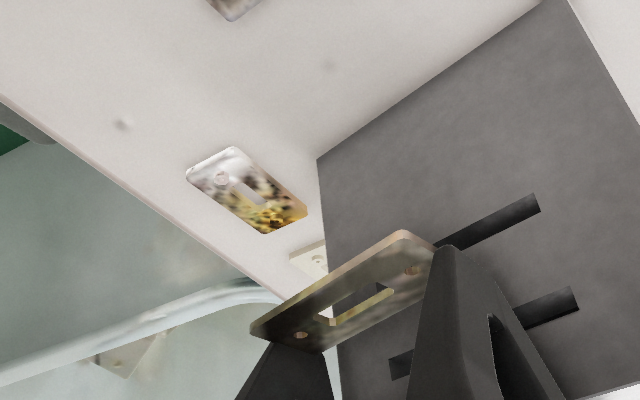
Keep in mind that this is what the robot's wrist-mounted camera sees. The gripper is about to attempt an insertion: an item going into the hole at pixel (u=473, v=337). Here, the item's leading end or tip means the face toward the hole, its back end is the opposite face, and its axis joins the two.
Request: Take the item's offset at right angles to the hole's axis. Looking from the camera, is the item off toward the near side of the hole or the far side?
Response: Far side
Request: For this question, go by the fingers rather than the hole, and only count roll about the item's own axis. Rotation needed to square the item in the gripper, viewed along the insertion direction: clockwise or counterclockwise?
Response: Clockwise
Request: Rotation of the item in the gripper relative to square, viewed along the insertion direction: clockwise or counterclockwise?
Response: Counterclockwise
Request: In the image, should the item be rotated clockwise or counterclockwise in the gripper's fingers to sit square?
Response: clockwise
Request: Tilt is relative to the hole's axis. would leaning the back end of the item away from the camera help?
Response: no
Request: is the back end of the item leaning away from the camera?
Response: yes
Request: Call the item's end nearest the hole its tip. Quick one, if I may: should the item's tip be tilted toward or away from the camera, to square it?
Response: Away
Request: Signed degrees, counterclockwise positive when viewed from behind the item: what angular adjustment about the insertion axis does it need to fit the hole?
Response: -2
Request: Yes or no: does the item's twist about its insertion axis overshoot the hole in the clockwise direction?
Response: No
